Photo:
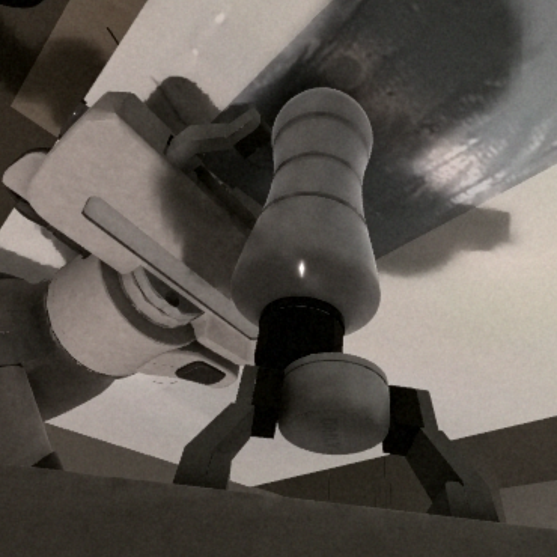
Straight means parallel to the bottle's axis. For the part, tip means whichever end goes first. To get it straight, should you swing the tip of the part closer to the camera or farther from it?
closer
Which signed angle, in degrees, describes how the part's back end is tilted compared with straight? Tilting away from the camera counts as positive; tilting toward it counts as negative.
-5°
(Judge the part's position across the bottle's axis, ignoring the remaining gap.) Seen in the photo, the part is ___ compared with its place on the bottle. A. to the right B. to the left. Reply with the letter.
A
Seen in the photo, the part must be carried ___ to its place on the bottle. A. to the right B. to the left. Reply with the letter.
B
